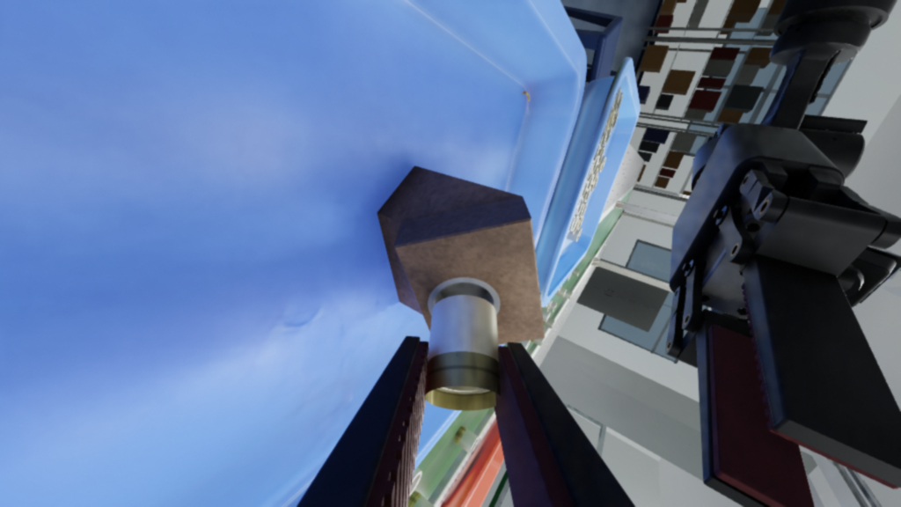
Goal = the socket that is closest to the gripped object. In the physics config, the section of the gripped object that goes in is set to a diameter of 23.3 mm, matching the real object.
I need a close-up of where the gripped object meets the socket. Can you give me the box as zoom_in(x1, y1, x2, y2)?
zoom_in(360, 230, 570, 440)
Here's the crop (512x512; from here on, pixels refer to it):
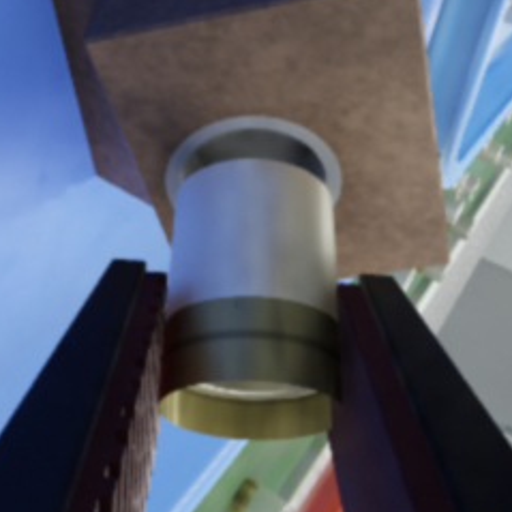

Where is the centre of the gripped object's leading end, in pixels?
[253, 201]

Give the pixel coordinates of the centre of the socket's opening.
[253, 184]

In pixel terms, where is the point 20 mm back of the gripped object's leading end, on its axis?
[252, 332]

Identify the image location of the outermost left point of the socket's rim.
[180, 185]

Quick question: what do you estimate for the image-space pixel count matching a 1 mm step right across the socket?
6.1

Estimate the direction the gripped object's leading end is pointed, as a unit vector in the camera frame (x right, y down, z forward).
[0.04, -0.74, 0.67]

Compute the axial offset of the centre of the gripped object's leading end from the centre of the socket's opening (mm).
9.5

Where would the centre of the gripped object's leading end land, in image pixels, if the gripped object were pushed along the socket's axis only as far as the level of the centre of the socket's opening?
[252, 158]

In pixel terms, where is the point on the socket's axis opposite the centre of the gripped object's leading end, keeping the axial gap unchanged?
[253, 228]

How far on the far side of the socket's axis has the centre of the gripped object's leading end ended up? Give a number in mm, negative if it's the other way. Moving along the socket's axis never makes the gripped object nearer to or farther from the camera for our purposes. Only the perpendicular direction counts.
-5.8

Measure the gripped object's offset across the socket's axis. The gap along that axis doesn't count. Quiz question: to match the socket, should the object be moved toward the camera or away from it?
Away from it

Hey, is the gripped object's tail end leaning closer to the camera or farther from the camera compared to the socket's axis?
farther

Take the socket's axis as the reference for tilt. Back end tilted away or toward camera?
away

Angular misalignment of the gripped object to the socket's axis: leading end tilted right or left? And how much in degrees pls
1° right

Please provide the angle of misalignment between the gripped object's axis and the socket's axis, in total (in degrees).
14
